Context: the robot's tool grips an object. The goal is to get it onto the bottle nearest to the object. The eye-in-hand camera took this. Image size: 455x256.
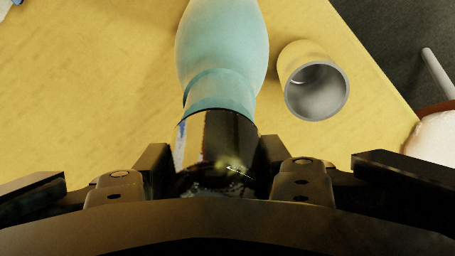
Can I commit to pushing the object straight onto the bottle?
No. Tilt the object's tail end 7° toward the camera, pivoting on its leading end. Then push it straight on.
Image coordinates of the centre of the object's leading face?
[216, 146]
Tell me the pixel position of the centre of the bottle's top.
[217, 131]
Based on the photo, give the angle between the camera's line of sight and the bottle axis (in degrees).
28°
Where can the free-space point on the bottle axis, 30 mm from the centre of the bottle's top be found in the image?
[215, 170]
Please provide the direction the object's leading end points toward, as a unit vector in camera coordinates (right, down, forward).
[-0.01, -0.57, 0.82]
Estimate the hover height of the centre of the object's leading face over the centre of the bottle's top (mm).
12.6 mm
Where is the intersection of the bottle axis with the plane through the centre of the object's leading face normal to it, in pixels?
[216, 146]
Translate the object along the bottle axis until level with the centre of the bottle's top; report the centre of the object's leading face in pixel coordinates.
[216, 131]
